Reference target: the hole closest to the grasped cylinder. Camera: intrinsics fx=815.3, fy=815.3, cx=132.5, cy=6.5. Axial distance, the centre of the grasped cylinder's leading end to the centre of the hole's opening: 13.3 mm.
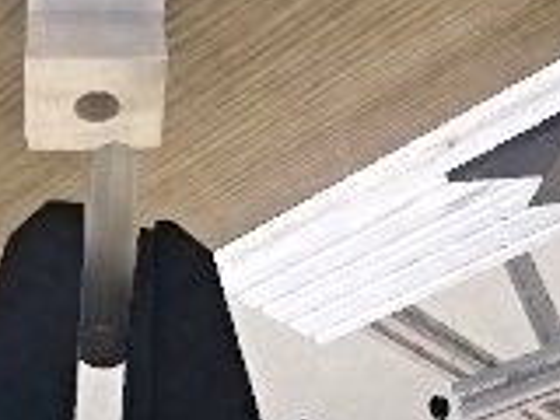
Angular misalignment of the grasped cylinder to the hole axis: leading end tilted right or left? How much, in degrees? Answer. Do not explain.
right, 4°

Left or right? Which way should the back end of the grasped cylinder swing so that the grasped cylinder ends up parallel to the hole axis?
right

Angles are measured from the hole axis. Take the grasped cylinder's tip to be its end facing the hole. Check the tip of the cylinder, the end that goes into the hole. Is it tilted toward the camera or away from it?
Away from it

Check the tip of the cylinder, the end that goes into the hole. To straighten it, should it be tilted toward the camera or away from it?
Toward the camera
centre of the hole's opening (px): (97, 107)
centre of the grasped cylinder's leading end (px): (116, 159)
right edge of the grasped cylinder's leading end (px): (137, 159)
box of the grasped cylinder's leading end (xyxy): [94, 141, 137, 176]
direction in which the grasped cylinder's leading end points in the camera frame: [0.02, -0.41, 0.91]
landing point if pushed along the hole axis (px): (113, 110)
